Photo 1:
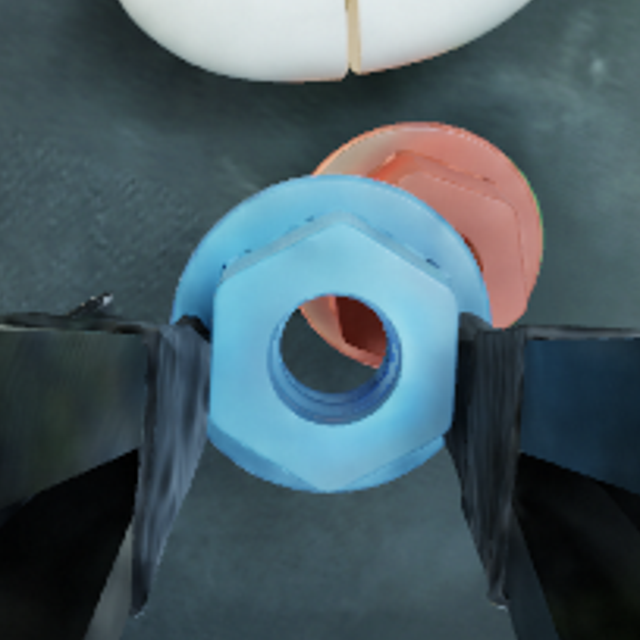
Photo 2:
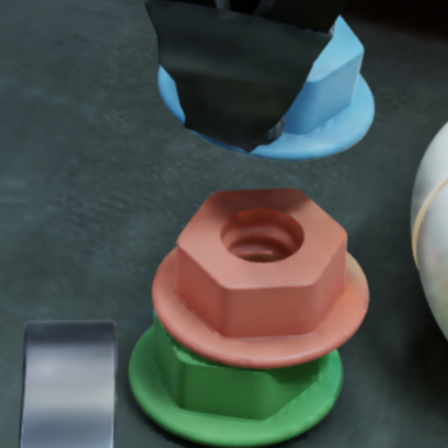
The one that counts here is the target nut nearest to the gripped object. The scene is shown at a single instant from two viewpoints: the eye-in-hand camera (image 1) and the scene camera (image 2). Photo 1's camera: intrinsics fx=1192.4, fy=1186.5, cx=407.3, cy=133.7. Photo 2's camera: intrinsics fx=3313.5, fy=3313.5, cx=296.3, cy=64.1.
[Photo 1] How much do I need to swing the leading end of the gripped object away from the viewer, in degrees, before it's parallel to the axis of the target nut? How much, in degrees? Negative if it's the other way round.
-9
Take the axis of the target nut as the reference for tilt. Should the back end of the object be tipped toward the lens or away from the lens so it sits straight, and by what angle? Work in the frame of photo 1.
Away from the lens, 9°
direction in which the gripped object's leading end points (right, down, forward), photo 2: [-0.18, 0.82, 0.55]
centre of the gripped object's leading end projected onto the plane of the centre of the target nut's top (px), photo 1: (321, 284)
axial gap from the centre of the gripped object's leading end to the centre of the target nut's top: 16.6 mm
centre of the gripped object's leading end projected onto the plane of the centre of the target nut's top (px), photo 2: (262, 181)
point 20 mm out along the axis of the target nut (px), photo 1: (461, 333)
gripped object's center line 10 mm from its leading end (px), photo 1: (334, 352)
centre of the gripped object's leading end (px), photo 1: (332, 331)
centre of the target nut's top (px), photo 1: (431, 276)
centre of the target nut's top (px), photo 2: (261, 235)
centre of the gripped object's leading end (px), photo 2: (264, 99)
